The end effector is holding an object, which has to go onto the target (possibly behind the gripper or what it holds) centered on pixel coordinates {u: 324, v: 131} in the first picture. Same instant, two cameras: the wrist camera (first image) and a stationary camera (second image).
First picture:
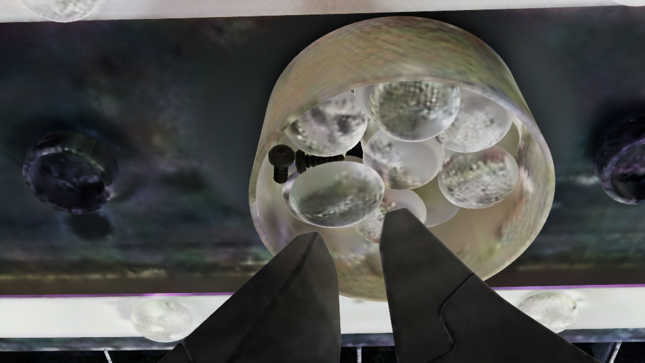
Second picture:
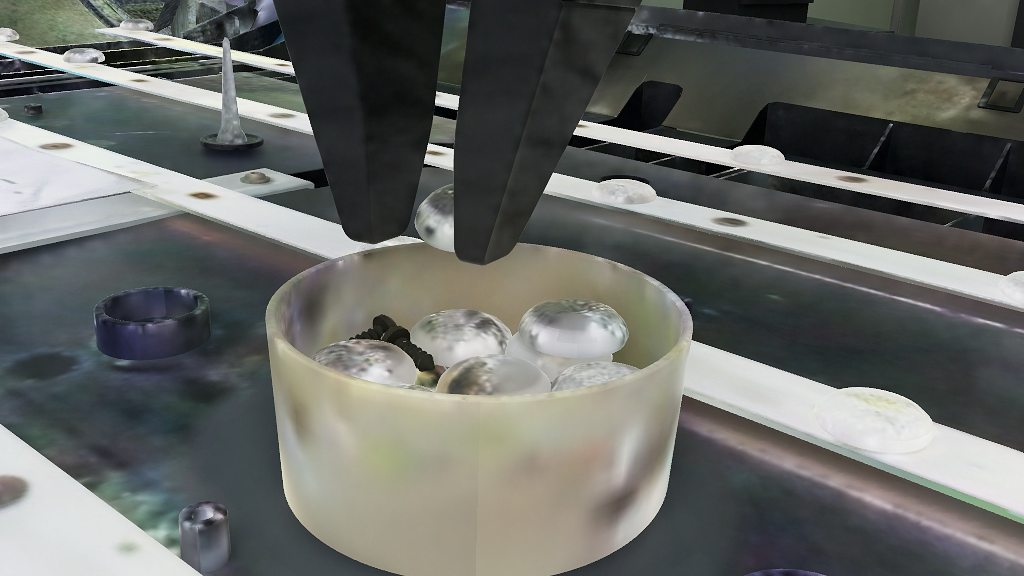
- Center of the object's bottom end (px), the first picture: (336, 189)
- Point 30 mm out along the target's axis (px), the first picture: (322, 252)
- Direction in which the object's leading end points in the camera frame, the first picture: [-0.10, -0.80, 0.59]
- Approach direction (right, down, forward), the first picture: [0.02, -0.65, 0.76]
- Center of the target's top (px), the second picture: (461, 319)
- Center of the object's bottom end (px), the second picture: (471, 223)
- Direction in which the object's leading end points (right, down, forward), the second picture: [0.04, 0.82, 0.57]
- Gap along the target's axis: 15.3 mm
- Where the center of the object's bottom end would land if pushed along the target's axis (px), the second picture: (468, 324)
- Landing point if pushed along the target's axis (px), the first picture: (336, 134)
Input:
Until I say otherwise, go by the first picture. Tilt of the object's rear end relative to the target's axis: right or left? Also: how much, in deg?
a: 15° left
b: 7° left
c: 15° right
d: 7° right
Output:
d
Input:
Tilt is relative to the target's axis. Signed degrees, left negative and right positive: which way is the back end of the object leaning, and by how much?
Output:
+7°
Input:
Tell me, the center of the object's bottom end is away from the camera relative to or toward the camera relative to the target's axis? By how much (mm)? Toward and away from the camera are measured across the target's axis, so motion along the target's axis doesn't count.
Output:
Away, 0.6 mm
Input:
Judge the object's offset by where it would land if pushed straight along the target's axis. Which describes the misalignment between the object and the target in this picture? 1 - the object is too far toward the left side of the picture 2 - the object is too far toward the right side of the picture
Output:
2
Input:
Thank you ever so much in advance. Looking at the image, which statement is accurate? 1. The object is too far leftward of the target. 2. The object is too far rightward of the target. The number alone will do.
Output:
2
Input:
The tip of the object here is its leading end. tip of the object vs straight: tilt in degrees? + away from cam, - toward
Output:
-13°
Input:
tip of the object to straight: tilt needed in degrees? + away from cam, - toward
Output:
+13°
